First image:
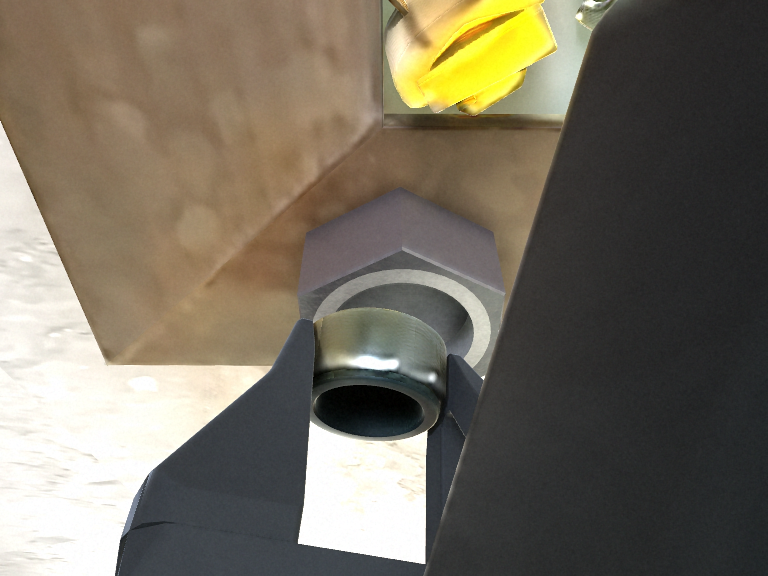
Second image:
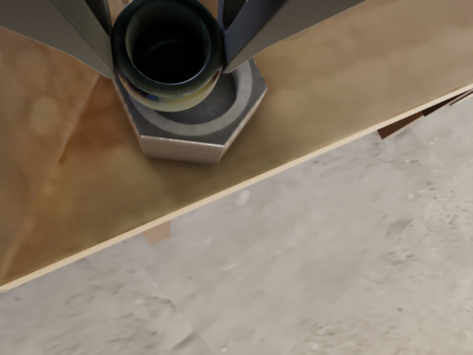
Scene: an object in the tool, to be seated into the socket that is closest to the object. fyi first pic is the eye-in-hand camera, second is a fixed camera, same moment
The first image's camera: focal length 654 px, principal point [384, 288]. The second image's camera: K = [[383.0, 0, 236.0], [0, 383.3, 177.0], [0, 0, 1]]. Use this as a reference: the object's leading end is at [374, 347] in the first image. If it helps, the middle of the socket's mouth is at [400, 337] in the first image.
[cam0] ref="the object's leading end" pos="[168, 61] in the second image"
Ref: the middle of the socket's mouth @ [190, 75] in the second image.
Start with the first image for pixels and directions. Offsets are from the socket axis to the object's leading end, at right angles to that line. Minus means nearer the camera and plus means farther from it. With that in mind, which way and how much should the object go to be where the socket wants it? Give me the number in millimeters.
+4.1 mm
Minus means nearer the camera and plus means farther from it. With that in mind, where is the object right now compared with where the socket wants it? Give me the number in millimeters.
-4.1 mm
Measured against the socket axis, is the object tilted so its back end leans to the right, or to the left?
Left
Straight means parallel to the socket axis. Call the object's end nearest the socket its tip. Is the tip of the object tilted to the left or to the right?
The tip is tilted to the right.
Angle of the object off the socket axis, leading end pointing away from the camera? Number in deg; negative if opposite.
-10.2
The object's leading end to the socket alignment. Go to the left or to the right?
Right
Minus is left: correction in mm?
6.6 mm
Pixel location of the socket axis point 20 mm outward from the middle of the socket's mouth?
[402, 398]
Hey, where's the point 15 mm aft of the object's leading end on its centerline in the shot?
[369, 401]
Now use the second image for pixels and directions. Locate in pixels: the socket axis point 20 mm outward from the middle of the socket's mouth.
[193, 45]
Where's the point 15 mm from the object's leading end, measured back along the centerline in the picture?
[168, 45]
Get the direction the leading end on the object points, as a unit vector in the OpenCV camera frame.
[-0.17, 0.03, 0.98]
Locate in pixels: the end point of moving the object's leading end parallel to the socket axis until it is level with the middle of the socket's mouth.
[168, 71]
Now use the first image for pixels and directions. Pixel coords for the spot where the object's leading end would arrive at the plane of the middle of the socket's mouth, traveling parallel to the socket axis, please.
[375, 326]
